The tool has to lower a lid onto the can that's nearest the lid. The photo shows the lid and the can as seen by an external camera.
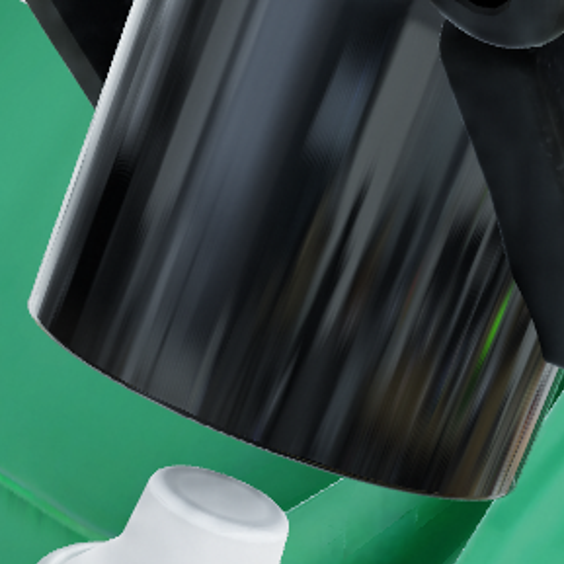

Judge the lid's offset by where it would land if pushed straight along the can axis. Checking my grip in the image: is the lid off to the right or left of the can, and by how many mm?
Right, 1.0 mm

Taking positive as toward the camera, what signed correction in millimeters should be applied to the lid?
+2.7 mm

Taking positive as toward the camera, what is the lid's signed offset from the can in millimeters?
-2.7 mm

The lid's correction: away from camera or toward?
Toward the camera.
